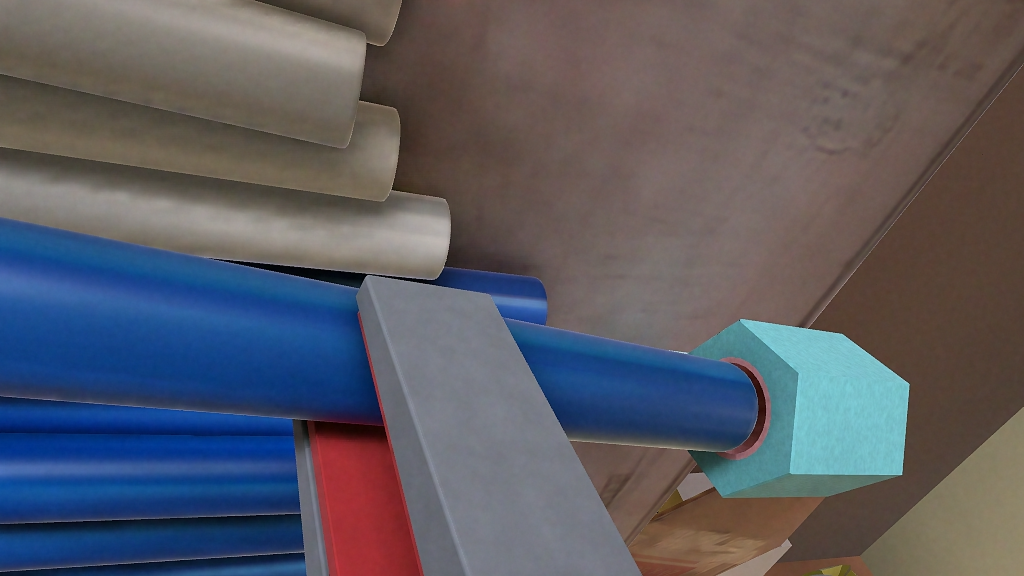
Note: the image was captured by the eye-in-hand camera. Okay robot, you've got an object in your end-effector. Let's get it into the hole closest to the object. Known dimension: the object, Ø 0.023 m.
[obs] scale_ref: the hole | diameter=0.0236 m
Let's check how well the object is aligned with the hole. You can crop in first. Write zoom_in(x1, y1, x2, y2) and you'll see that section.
zoom_in(450, 216, 810, 576)
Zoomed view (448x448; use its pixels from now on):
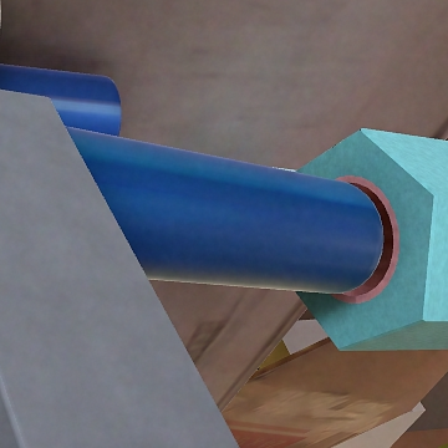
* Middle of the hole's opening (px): (348, 238)
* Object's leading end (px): (336, 236)
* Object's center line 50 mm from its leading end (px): (150, 210)
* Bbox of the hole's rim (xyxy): [309, 182, 393, 295]
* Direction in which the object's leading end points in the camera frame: [0.83, 0.19, 0.53]
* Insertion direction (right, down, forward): [0.90, 0.13, 0.41]
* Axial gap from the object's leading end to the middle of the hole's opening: 5.1 mm
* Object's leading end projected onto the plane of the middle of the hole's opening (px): (355, 238)
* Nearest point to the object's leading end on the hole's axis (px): (330, 237)
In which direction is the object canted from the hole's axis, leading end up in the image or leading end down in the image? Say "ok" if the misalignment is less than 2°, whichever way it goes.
Down
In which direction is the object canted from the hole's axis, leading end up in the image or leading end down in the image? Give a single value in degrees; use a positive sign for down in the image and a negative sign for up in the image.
+3
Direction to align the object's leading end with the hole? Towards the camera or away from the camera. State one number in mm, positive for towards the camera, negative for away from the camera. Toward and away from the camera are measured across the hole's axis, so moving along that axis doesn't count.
-1.8
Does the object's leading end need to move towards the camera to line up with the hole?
No
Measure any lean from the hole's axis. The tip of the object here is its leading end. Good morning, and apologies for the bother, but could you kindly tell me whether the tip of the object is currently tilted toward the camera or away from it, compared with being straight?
Away
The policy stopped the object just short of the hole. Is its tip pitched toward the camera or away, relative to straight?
Its tip is pitched away from the camera.
